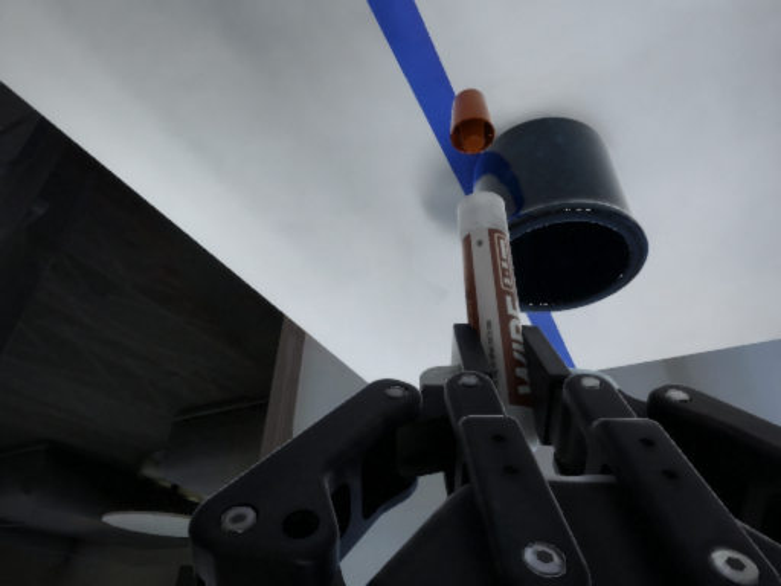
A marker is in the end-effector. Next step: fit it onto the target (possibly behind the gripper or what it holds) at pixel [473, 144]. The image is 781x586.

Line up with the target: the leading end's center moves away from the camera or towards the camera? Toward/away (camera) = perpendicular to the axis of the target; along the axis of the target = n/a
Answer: Towards
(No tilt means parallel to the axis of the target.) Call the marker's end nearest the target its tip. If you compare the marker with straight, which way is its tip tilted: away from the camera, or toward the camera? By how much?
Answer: Toward the camera, 5 degrees
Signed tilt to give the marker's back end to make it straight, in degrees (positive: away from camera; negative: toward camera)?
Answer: -5°
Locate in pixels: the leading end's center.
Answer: [480, 206]
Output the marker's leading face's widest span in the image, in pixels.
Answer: 47 px
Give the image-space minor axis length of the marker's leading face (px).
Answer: 30 px
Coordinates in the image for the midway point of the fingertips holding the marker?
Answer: [492, 352]
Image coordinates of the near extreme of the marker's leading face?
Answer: [478, 191]
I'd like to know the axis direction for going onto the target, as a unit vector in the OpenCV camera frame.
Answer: [0.03, -0.82, 0.58]
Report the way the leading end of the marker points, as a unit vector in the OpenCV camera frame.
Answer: [0.00, -0.86, 0.51]
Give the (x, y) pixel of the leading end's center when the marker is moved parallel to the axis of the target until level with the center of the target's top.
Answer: [475, 153]
